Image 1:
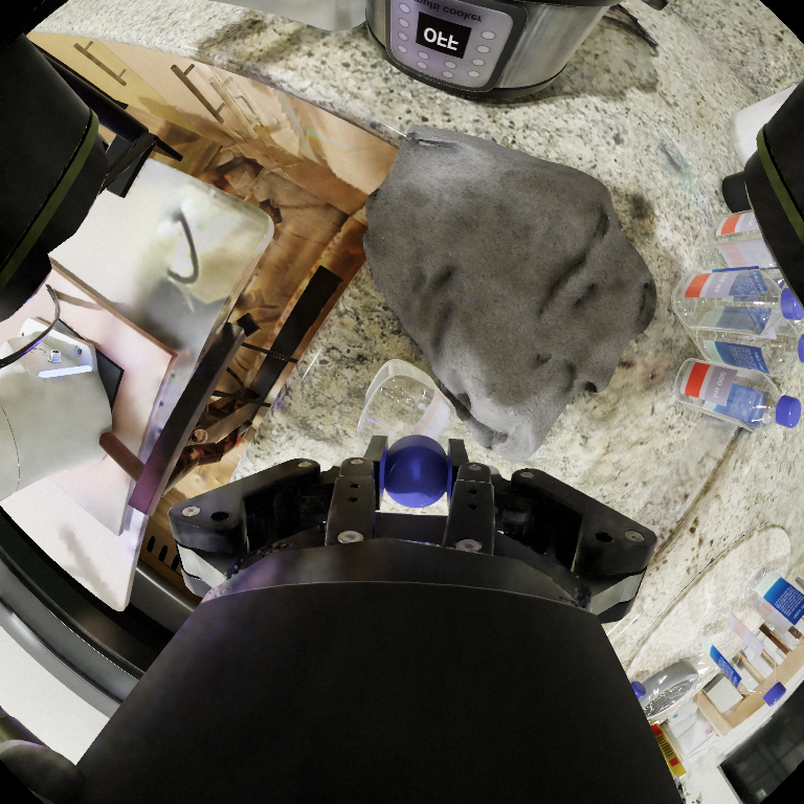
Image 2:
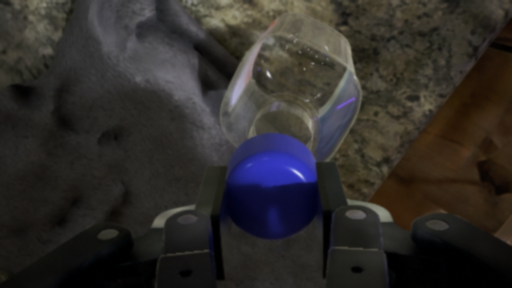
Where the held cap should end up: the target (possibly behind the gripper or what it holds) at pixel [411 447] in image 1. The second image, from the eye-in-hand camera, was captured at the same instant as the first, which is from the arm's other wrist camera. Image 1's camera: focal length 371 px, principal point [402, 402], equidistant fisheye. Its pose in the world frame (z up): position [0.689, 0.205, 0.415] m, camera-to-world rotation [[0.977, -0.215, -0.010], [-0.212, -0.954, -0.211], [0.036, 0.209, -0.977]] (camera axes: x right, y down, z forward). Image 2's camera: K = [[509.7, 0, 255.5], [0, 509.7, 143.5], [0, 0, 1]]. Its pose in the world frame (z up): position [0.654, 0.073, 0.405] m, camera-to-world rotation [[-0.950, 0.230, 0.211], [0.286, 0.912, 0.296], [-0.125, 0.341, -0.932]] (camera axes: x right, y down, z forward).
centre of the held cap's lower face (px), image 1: [416, 464]
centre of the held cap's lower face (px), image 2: [272, 175]
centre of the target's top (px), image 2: [280, 141]

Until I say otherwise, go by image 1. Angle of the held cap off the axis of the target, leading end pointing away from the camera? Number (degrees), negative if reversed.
1

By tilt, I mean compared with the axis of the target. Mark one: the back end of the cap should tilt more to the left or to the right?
right

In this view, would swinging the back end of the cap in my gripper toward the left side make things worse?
Yes
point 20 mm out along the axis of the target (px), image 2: [275, 159]
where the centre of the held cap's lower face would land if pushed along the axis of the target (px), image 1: [412, 444]

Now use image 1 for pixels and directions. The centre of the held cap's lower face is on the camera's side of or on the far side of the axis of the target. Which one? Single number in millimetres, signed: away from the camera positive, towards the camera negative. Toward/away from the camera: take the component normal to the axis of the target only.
-1.6

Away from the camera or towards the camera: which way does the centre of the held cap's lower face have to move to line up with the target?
away
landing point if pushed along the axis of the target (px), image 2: [279, 145]
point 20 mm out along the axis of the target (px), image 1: [414, 460]
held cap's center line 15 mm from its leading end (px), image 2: [271, 194]

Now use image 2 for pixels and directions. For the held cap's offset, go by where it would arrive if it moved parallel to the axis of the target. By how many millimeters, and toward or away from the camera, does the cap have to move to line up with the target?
1.7 mm toward the camera.

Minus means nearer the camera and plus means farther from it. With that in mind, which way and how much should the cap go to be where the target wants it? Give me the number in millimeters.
-1.7 mm
